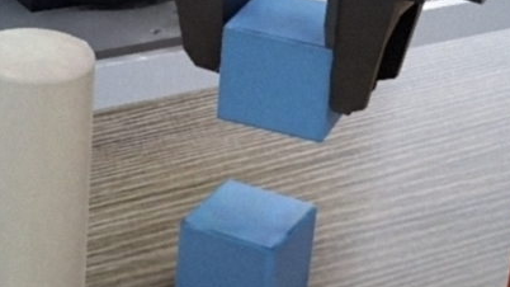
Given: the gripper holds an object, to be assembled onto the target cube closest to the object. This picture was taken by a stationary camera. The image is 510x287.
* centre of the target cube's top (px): (250, 212)
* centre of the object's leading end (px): (286, 109)
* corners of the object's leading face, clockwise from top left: (254, 75), (355, 100), (321, 145), (214, 119)
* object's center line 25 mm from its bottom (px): (295, 23)
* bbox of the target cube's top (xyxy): [177, 176, 319, 252]
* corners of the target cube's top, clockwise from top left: (177, 221), (227, 176), (319, 204), (274, 252)
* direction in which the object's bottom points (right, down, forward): [-0.11, 0.88, 0.47]
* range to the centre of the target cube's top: 43.2 cm
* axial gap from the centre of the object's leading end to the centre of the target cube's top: 34.2 mm
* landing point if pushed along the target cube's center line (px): (274, 220)
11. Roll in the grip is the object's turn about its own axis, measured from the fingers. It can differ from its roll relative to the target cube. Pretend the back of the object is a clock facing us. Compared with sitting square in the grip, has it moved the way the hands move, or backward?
It has moved backward, 7.0°.
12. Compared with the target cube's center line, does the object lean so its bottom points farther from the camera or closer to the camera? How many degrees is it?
farther, 0.7°
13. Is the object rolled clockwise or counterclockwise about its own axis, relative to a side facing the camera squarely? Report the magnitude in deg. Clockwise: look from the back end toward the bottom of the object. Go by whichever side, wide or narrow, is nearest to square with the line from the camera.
clockwise, 16.3°
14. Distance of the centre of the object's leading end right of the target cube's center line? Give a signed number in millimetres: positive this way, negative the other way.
6.9
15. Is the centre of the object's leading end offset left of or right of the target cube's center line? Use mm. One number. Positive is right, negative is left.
6.9
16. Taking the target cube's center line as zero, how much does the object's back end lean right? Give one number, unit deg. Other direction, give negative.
-0.1
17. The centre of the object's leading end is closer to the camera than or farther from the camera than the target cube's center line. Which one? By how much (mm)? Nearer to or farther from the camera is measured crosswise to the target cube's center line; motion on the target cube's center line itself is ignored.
closer, 2.5 mm
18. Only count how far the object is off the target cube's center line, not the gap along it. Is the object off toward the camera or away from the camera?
toward the camera
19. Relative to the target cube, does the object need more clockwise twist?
Yes.
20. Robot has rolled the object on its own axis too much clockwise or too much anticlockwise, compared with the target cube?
anticlockwise
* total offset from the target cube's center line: 7.4 mm
